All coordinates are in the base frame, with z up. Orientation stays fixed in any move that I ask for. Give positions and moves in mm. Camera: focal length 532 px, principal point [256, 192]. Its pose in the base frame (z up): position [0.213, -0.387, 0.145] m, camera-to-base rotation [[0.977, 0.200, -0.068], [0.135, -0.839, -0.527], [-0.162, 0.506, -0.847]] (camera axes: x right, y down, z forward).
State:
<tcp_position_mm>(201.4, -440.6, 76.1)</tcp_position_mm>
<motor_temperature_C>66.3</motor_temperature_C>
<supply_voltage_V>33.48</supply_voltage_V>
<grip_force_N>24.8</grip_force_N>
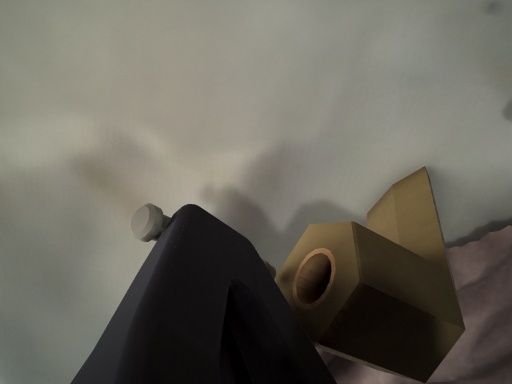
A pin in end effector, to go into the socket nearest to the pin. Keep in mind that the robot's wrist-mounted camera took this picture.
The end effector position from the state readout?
(201.4, -440.6, 76.1)
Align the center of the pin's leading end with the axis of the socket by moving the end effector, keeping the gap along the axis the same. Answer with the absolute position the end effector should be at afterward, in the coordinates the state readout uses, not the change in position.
(206.5, -434.4, 81.2)
